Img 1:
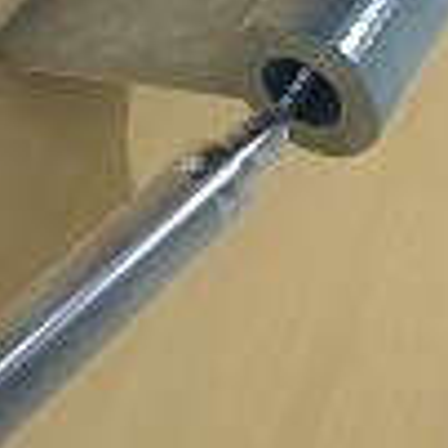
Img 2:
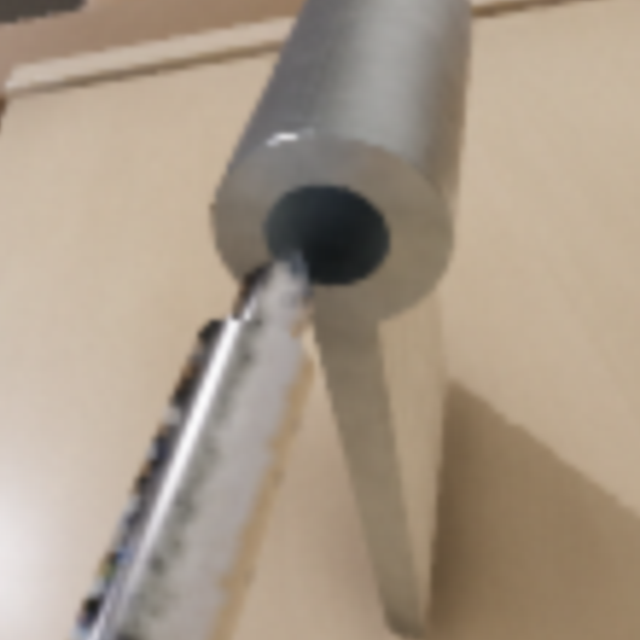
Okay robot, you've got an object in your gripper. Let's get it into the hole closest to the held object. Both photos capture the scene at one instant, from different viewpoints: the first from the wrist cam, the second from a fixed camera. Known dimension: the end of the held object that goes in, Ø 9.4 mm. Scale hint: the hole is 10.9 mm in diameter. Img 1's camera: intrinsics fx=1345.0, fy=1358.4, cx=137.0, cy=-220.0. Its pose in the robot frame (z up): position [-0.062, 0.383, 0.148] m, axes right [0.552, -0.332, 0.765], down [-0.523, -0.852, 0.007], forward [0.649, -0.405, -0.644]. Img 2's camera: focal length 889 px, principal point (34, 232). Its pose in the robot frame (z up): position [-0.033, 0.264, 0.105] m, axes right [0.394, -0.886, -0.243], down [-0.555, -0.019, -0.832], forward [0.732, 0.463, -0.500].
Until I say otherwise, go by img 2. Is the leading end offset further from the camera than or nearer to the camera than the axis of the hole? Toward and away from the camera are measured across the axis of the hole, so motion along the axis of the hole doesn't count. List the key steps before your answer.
Img 2: leading end at (293, 252), hole at (325, 236)
Img 1: leading end at (289, 111), hole at (301, 92)
Let g be the gap along the axis, d the offset away from img 2's camera, and s the offset to the right in img 2
s ≈ -2.2 mm
In img 2 it looks 1.9 mm out along the axis: 0.58 g + 0.82 d + 0.02 s = 1.9
In img 1 it looks 2.6 mm out along the axis: 0.82 g + 0.22 d + 0.53 s = 2.6
Solving: g = 4.9 mm, d = -1.1 mm
Answer: Nearer

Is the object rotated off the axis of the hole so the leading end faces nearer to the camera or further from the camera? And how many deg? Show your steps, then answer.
If it were straight, the object would be seen about 37° from end-on
It's seen about 47° from end-on
Its tail end leans 47 - 37 = 10° further from the camera, so its leading end points nearer to the camera
Answer: Nearer, 10 degrees

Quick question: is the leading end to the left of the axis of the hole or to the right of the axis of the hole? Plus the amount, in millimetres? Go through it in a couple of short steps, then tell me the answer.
Leading end at (293, 252), hole at (325, 236)
Gap along the axis ≈ 4.9 mm
Pushed straight in, it lands at (303, 220)
Its miss has a component of 25.4 px to the left
Scale that way ≈ 11.62 px/mm
Offset = 25.4 / 11.62 = 2.2 mm
Answer: Left, 2.2 mm
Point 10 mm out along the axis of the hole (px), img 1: (261, 150)
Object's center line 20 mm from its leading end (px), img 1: (175, 217)
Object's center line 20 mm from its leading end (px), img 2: (223, 442)
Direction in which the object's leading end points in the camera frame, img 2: [0.43, -0.68, 0.60]
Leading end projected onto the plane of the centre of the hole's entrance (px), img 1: (309, 83)
